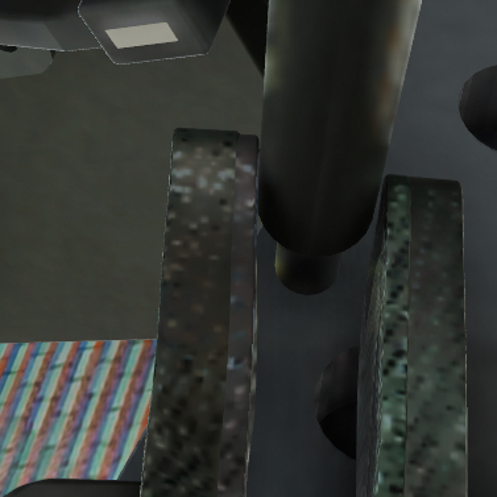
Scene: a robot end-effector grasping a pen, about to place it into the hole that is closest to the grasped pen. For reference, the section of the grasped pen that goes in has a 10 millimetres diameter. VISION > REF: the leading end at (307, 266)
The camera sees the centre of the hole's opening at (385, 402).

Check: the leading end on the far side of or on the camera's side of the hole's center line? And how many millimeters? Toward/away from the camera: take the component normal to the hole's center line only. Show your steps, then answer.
Leading end at (307, 266), hole at (385, 402)
Gap along the axis ≈ 14.1 mm
Pushed straight in, it lands at (298, 342)
Its miss has a component of 46.3 px away from the camera
Scale that way ≈ 8.54 px/mm
Offset = 46.3 / 8.54 = 5.4 mm
Final answer: far side, 5.4 mm
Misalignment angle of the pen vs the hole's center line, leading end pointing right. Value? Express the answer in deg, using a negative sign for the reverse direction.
-1
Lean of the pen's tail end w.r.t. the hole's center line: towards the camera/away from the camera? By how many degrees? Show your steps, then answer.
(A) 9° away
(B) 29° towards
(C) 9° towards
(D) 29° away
If it were straight, the pen would be seen about 34° from end-on
It's seen about 25° from end-on
Its tail end leans 34 - 25 = 9° towards the camera, so its leading end points away from the camera
Final answer: C
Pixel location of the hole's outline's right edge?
(456, 414)
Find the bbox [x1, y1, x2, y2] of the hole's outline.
[313, 341, 456, 467]
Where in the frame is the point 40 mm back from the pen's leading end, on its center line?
(342, 20)
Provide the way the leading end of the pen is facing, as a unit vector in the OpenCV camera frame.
[-0.14, 0.42, 0.90]
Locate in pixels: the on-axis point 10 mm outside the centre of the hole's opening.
(396, 353)
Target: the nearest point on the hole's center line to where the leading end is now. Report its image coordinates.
(401, 330)
